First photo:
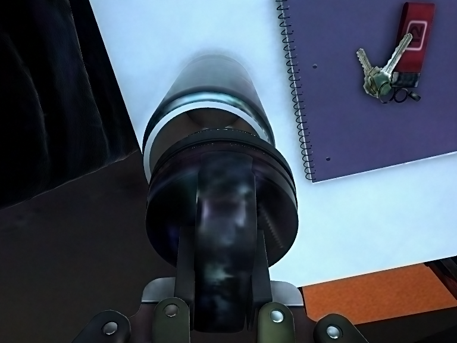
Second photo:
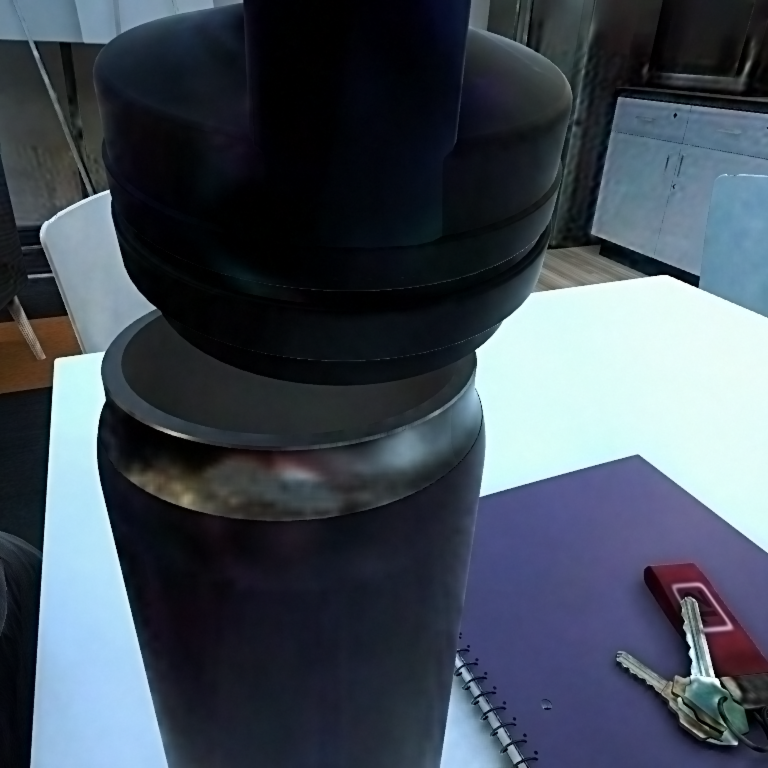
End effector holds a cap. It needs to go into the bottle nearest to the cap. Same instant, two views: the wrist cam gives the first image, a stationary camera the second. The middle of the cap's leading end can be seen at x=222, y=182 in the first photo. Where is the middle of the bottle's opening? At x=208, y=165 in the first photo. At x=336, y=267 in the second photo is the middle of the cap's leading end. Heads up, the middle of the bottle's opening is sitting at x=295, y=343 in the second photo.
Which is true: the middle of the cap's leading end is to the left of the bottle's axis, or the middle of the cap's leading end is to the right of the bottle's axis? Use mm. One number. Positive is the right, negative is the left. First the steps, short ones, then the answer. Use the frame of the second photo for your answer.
Leading end at x=336, y=267, bottle at x=295, y=343
Gap along the axis ≈ 17.7 mm
Pushed straight in, it lands at x=336, y=347
Its miss has a component of 40.8 px to the right
Scale that way ≈ 4.7 px/mm
Offset = 40.8 / 4.7 = 8.7 mm
Answer: 8.7
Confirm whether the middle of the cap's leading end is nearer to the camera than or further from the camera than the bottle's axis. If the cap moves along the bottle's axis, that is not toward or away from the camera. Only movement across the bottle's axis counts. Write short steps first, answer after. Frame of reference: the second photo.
The second photo: leading end at x=336, y=267, bottle at x=295, y=343
The first photo: leading end at x=222, y=182, bottle at x=208, y=165
Let g be the gap along the axis, d the offset away from the second photo's camera, and s the offset to the right in the second photo
s ≈ 8.7 mm
In the second photo it looks 14.7 mm out along the axis: 0.9 g + 0.43 d - 0.02 s = 14.7
In the first photo it looks 8.7 mm out along the axis: 0.38 g - 0.93 d - 0.03 s = 8.7
Solving: g = 17.7 mm, d = -2.4 mm
Answer: Nearer
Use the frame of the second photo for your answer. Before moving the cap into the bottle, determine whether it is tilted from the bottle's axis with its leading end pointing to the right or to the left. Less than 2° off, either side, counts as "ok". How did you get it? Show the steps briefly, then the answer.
Leading end at x=336, y=267
30 mm back along its center line: x=339, y=111
If it were straight, that would be at x=336, y=102
The difference has a component of 1.4 px to the right
At about 5.88 px/mm, that's 1.4 / 5.88 = 0.2 mm
Its rear end leans asin(0.2 / 30) = 0° that way
Answer: ok
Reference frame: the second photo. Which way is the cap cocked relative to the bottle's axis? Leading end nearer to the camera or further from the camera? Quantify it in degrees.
Further, 13°
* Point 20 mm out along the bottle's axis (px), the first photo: x=206, y=178
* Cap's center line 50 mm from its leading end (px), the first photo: x=221, y=250
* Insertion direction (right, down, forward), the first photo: [-0.02, -0.39, 0.92]
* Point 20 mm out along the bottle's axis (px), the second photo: x=292, y=252
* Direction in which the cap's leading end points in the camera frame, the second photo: [-0.07, 0.74, 0.67]
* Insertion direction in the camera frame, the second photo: [-0.04, 0.87, 0.49]
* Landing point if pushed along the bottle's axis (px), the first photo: x=222, y=170
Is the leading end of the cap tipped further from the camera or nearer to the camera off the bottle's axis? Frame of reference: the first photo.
Nearer
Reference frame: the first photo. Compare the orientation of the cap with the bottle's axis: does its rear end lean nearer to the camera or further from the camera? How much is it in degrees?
Further, 13°
